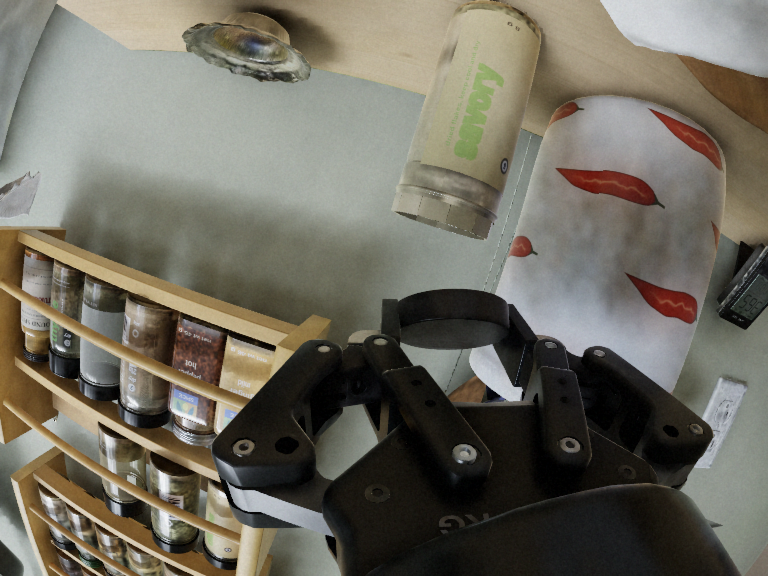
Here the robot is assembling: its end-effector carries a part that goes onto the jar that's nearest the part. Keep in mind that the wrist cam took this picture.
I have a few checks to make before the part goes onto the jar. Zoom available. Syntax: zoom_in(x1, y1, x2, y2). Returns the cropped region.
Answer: zoom_in(360, 150, 620, 410)
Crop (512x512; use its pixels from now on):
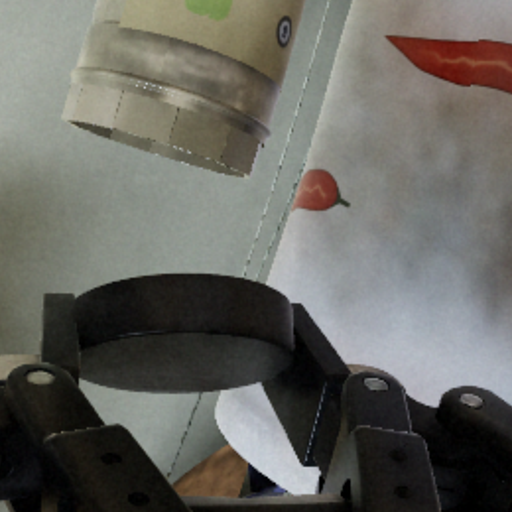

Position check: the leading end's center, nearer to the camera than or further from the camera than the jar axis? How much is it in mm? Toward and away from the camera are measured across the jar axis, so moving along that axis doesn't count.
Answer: Hard to tell from this view: probably between 13.0 mm nearer and 9.0 mm further. A closer look or another angle would help.

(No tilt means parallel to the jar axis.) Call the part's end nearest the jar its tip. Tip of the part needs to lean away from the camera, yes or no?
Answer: No

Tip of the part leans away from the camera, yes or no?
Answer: Yes
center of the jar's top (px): (156, 148)
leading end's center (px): (178, 316)
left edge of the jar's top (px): (62, 120)
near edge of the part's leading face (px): (177, 272)
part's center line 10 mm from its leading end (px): (179, 359)
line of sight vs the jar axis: 86°
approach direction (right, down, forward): [0.29, -0.95, -0.13]
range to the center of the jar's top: 16.5 cm
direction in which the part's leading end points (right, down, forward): [0.04, -0.92, 0.39]
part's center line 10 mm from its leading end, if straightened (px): (164, 358)
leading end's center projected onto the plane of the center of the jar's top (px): (225, 170)
